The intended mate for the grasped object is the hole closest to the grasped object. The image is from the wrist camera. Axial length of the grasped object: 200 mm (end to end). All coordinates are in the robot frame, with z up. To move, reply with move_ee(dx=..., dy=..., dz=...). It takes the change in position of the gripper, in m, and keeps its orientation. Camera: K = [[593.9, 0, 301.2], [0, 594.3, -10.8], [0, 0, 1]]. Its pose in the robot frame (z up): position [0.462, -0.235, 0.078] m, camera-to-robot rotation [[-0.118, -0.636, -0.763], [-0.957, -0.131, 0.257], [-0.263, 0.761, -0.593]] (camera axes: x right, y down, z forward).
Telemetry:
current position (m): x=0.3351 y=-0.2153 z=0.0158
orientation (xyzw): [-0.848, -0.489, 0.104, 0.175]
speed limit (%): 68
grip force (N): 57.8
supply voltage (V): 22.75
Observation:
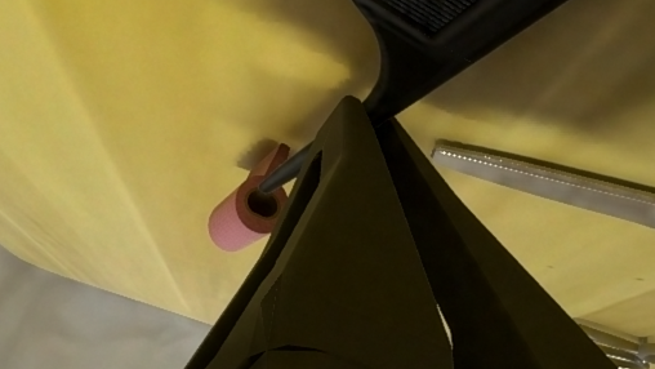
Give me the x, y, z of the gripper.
x=0.3351 y=-0.2153 z=0.0158

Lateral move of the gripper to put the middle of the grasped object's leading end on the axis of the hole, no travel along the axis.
move_ee(dx=-0.0012, dy=-0.0023, dz=0.0021)
